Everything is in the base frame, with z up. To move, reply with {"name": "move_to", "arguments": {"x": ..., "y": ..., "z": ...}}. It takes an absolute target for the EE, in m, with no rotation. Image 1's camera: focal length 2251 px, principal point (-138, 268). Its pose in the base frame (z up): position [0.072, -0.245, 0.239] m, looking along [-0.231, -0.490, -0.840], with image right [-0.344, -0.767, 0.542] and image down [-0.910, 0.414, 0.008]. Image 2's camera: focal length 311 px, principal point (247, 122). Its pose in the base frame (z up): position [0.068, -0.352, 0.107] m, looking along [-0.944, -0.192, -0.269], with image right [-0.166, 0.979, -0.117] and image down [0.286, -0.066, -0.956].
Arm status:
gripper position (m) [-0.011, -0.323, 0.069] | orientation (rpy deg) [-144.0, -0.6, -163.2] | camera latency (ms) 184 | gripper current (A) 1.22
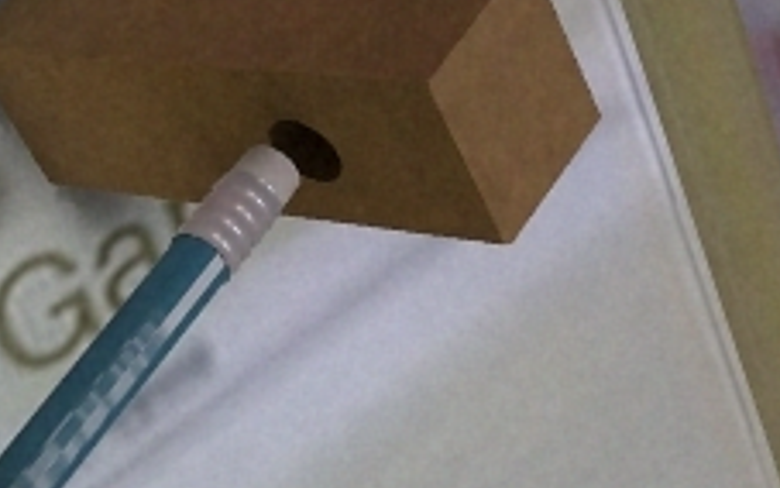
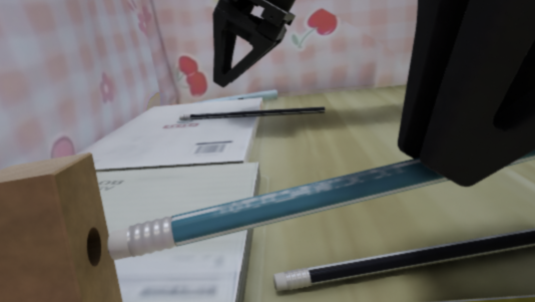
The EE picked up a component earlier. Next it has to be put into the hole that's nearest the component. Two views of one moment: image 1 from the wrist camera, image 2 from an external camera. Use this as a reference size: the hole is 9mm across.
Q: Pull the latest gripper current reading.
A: 1.22 A

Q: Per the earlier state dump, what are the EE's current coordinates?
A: [-0.011, -0.323, 0.069]

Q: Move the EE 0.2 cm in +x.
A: {"name": "move_to", "arguments": {"x": -0.009, "y": -0.323, "z": 0.069}}

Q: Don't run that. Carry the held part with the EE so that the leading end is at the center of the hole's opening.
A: {"name": "move_to", "arguments": {"x": -0.011, "y": -0.328, "z": 0.069}}
